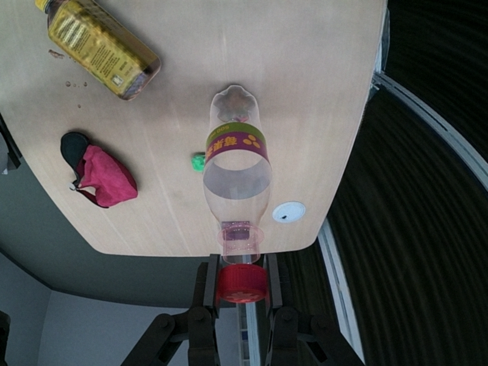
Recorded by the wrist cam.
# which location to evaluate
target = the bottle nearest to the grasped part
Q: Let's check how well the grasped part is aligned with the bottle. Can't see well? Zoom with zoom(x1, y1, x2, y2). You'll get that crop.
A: zoom(190, 220, 290, 320)
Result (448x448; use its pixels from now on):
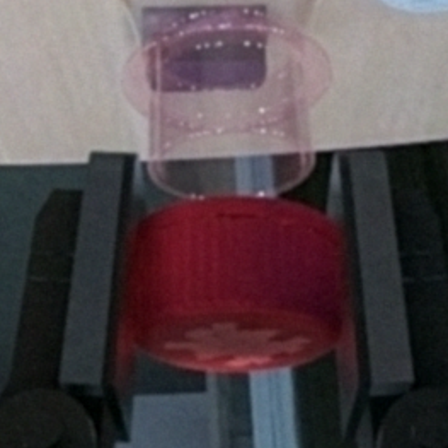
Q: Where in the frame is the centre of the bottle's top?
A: [231, 168]
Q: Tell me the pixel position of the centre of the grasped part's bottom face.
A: [236, 239]
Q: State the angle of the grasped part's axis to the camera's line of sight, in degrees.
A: 65.9 degrees
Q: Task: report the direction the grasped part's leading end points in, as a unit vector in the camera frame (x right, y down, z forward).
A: [0.00, -0.68, 0.73]
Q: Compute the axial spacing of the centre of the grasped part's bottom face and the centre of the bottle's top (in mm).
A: 11.4 mm
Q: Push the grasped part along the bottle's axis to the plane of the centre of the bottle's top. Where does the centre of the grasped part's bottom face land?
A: [232, 169]
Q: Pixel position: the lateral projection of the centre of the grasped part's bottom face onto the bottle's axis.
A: [236, 238]
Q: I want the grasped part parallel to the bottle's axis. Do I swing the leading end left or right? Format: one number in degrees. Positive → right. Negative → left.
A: -3.3
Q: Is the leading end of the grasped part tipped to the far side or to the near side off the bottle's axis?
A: far side
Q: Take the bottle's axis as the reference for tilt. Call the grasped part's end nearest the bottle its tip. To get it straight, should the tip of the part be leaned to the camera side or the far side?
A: Lean it 1.9° to the camera side.
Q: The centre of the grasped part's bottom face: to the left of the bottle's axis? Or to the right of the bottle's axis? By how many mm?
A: right, 0.1 mm
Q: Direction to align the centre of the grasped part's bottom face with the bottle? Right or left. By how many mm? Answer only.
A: left, 0.1 mm
